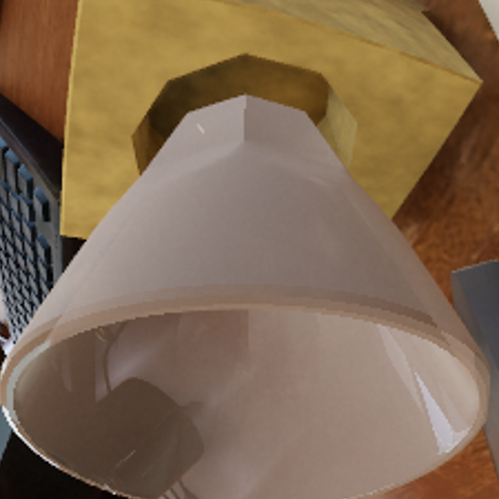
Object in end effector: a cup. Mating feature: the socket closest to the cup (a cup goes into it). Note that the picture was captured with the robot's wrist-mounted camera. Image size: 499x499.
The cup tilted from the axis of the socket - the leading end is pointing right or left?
right
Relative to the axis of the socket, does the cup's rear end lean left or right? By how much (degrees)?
left, 4 degrees
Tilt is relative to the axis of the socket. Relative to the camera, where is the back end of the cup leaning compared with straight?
Toward the camera
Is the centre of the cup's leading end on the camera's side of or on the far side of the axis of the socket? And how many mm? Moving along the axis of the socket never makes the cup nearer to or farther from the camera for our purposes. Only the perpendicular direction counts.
camera's side, 0.2 mm
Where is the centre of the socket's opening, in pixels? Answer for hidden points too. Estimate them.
(246, 156)
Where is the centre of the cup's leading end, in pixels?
(247, 173)
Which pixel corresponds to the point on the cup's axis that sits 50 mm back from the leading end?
(246, 402)
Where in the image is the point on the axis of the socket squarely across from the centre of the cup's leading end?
(248, 174)
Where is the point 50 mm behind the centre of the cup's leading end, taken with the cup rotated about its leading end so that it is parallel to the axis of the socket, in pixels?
(276, 419)
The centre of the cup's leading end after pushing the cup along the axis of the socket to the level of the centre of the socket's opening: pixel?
(245, 156)
